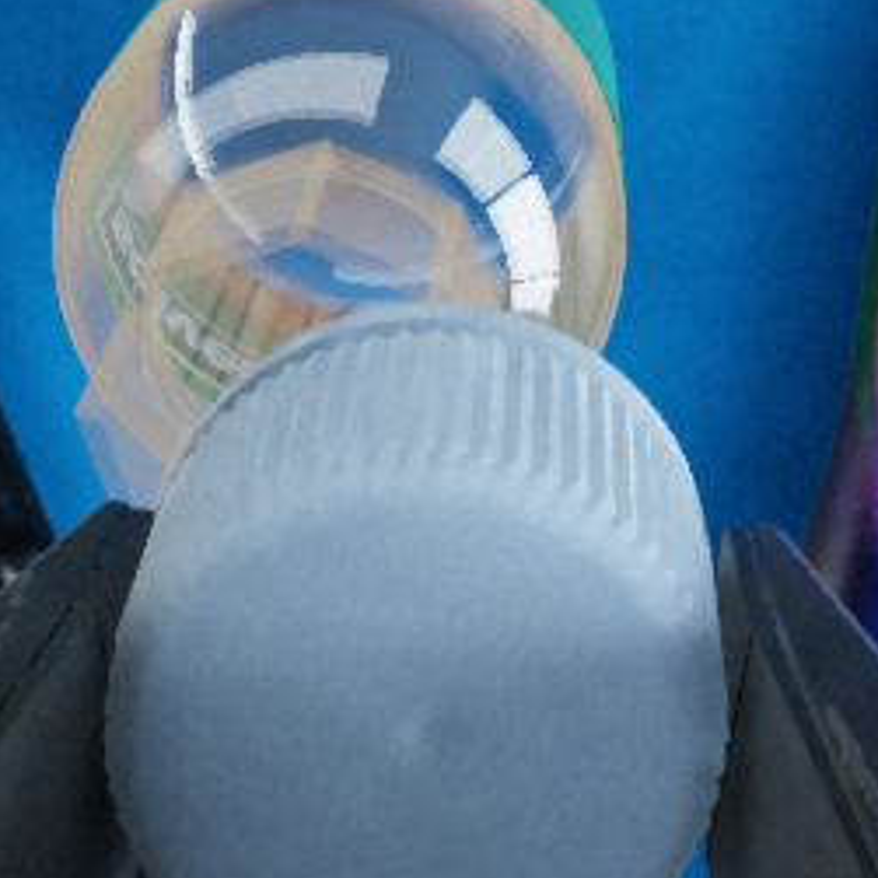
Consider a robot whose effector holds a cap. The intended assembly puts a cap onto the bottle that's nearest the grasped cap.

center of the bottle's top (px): (288, 425)
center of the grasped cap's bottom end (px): (433, 563)
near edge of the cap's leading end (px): (486, 306)
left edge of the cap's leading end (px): (162, 514)
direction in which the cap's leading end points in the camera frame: [-0.02, -0.22, 0.98]
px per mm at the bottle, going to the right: 16.1
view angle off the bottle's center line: 21°
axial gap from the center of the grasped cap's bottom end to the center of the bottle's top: 13 mm
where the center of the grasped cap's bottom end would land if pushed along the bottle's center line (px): (443, 479)
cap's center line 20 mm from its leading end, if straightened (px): (415, 724)
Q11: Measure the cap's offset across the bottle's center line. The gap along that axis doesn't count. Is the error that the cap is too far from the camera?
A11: Yes
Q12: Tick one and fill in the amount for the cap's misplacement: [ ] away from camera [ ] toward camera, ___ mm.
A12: Away from camera, 2 mm
